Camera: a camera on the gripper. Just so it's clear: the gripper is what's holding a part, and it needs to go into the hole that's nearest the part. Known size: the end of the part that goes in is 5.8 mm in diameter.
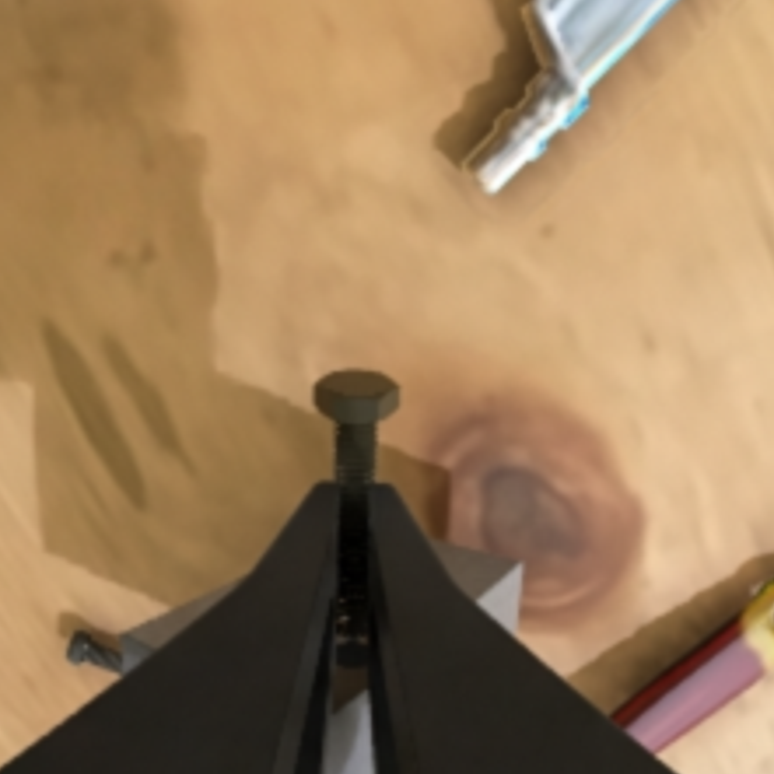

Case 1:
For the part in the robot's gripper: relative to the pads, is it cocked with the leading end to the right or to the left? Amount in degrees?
0°

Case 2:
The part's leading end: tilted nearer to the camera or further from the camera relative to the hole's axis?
further

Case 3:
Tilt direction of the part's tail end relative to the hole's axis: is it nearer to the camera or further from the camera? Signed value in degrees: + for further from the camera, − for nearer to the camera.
-9
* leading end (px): [352, 630]
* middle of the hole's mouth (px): [352, 654]
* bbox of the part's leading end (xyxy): [332, 618, 371, 642]
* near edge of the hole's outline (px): [352, 668]
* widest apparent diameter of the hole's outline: 52 px
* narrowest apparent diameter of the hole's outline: 26 px
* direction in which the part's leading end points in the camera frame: [-0.04, 0.97, 0.22]
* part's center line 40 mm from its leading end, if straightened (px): [360, 375]
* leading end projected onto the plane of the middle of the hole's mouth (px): [351, 649]
